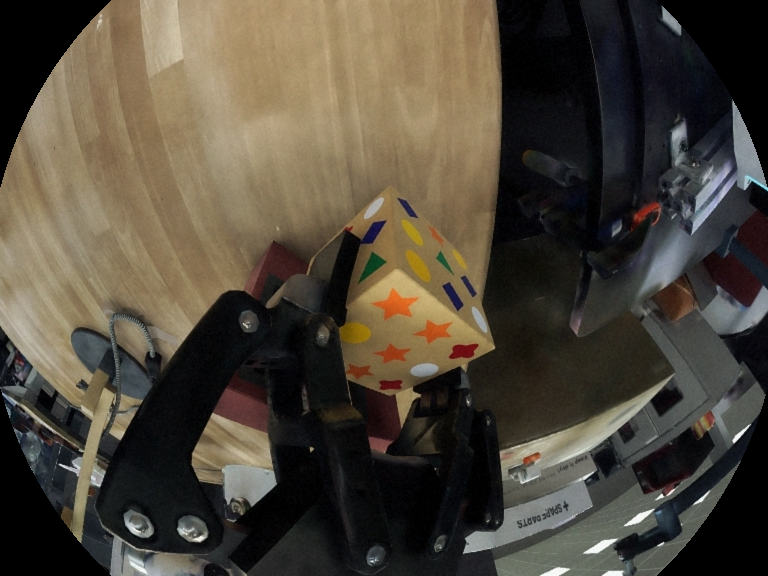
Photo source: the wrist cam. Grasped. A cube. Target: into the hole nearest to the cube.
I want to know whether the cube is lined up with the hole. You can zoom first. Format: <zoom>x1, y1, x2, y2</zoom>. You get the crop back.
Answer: <zoom>170, 160, 500, 490</zoom>
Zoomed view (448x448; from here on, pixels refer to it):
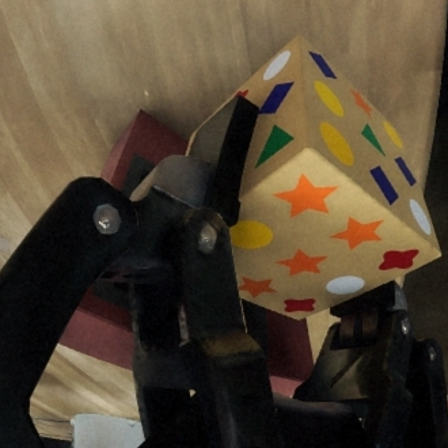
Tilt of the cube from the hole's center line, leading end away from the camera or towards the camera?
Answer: away
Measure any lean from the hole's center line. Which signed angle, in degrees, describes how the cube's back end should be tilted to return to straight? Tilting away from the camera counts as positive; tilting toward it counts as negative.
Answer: +7°
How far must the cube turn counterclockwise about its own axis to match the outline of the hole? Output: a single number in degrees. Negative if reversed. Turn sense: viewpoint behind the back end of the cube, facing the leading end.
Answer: 1
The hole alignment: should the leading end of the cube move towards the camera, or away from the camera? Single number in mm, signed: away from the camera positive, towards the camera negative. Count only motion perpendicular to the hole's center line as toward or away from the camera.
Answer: -3.6
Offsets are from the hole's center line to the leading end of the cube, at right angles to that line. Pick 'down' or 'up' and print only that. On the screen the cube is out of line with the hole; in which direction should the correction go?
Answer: up
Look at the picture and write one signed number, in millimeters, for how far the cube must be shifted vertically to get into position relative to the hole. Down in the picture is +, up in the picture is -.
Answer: -3.6 mm
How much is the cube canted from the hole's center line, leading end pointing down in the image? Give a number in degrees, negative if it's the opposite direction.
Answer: -4
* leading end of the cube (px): (241, 226)
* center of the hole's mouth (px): (195, 252)
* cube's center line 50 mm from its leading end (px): (353, 149)
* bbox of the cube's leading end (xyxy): [156, 133, 298, 323]
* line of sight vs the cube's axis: 51°
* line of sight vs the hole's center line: 49°
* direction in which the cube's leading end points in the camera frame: [-0.71, 0.51, 0.48]
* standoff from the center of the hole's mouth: 21.1 mm
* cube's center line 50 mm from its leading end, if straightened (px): (349, 136)
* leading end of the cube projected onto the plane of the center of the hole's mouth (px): (206, 255)
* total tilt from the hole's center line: 8°
